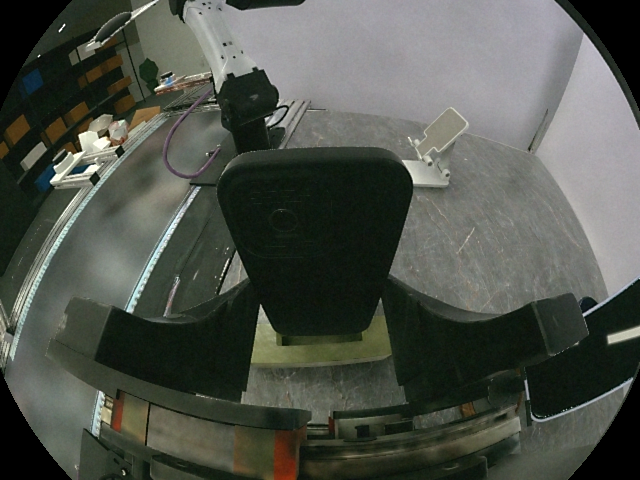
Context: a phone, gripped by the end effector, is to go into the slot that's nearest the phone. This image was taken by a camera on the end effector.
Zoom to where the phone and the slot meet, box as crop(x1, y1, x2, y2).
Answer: crop(230, 60, 520, 350)
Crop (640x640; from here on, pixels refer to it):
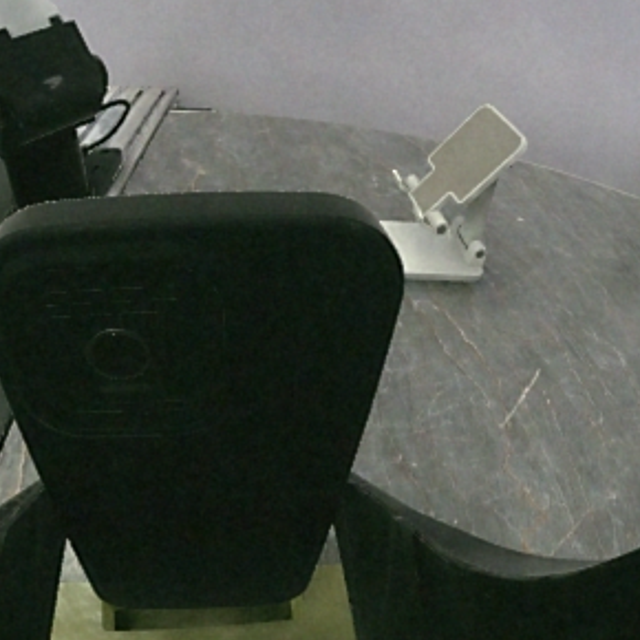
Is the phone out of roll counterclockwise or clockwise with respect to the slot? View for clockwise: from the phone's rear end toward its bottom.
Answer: Clockwise
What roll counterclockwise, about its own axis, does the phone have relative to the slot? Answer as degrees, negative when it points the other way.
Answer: -2
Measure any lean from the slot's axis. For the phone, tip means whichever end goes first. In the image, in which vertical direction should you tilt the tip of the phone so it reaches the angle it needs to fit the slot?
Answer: Up
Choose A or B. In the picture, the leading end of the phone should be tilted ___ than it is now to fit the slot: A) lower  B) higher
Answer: B
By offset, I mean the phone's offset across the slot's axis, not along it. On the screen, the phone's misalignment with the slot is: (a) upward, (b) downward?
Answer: (a) upward
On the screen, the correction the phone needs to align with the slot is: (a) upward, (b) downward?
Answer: (b) downward
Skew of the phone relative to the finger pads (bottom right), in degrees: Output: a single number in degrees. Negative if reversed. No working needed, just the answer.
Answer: +1
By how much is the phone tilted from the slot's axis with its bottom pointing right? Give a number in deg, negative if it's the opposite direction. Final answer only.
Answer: 0
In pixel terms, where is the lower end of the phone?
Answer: (201, 595)
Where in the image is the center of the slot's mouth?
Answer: (202, 607)
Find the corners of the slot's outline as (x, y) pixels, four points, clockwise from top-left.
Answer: (101, 593), (300, 579), (305, 617), (101, 631)
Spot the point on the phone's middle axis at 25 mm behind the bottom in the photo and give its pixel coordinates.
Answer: (200, 567)
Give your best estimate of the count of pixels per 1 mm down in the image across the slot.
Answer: 2.4
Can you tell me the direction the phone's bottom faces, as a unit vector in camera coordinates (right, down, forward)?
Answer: [0.03, 0.69, 0.72]
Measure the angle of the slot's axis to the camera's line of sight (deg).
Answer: 13°
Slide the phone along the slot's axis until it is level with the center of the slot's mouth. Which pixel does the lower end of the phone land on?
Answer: (202, 601)
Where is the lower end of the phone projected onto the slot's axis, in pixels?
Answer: (202, 602)
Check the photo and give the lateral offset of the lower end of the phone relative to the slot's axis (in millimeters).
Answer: 2.8 mm
